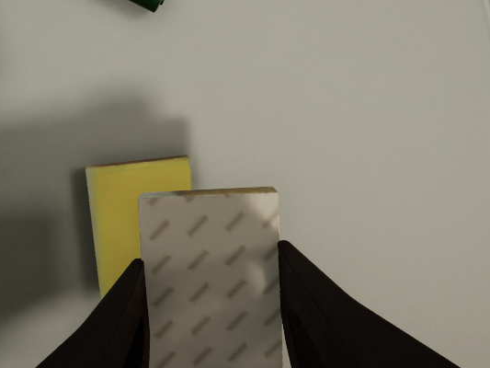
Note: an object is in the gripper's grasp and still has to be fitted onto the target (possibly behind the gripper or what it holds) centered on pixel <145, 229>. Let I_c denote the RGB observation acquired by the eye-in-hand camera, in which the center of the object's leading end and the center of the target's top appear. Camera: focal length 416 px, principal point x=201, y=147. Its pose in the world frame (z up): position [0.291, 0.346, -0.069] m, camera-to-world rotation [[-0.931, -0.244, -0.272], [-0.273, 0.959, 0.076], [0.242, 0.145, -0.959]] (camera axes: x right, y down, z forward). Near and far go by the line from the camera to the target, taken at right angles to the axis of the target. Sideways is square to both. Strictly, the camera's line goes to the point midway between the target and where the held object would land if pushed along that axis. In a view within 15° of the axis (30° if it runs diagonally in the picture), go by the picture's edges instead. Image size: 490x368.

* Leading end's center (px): x=211, y=276
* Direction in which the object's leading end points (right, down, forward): [0.00, -0.10, 0.99]
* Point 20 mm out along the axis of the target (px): x=152, y=249
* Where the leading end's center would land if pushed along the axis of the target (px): x=180, y=225
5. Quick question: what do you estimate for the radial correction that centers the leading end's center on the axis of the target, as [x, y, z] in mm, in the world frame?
[12.9, 3.9, 0.0]
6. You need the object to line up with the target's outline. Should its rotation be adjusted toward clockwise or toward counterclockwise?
It should be adjusted toward counterclockwise.
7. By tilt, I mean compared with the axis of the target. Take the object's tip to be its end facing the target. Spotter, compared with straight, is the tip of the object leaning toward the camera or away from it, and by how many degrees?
Away from the camera, 7.9°
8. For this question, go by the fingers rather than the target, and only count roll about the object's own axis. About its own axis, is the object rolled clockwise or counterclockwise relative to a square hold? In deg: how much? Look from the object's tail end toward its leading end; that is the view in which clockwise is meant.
Clockwise, 1.2°
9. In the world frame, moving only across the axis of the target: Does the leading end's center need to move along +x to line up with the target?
Yes
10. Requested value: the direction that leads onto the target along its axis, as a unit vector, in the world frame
[0.00, 0.00, -1.00]
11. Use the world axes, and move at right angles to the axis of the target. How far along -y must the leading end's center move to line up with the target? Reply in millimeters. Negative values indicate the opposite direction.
-3.9
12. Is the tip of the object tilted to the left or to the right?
The tip is tilted to the right.
